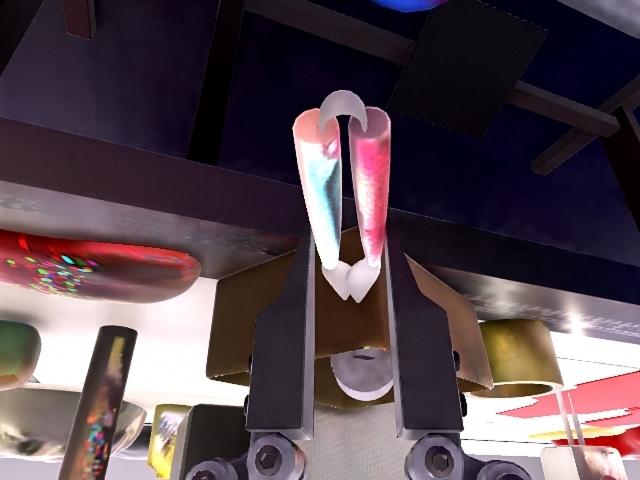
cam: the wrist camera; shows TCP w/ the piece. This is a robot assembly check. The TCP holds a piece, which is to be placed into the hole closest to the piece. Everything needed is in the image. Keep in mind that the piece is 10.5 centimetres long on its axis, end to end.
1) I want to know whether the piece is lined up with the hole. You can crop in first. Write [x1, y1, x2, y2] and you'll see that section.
[280, 250, 470, 440]
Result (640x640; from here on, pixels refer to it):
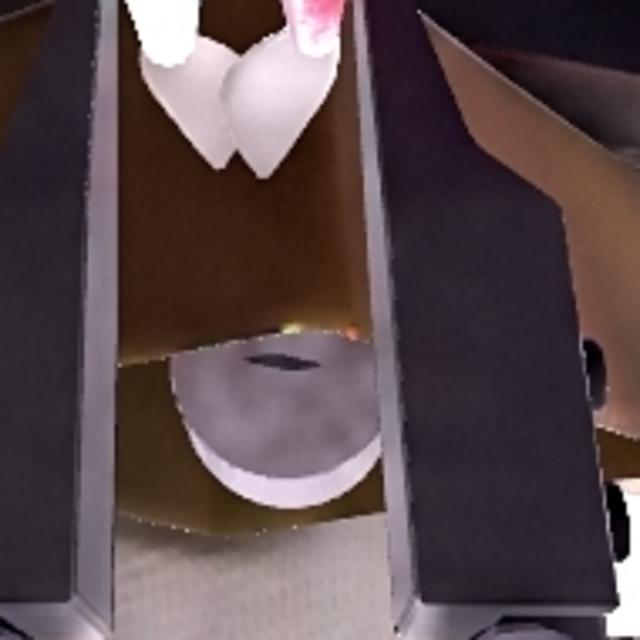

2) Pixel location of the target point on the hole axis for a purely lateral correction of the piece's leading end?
(260,168)

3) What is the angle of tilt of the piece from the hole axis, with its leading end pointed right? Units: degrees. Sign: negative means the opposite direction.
-1.5

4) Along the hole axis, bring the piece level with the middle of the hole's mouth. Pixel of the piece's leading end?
(269,365)

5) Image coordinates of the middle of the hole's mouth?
(282,362)

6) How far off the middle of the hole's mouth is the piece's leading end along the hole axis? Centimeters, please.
Hard to tell from nearly end-on: roughly 8.5 to 11.2 cm. A look from the side would settle it.

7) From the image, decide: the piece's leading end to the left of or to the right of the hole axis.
Left

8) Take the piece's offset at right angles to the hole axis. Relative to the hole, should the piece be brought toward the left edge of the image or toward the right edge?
It should be brought toward the right edge.

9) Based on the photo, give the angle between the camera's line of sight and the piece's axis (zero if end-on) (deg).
22.6°

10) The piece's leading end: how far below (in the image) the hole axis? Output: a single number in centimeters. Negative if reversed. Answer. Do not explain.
0.0

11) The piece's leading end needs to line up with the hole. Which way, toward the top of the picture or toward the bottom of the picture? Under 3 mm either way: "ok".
ok

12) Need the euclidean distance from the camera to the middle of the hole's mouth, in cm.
26.4 cm

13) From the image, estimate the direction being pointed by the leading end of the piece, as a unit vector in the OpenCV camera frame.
[0.09, 0.51, 0.85]

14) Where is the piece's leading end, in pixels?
(241,172)
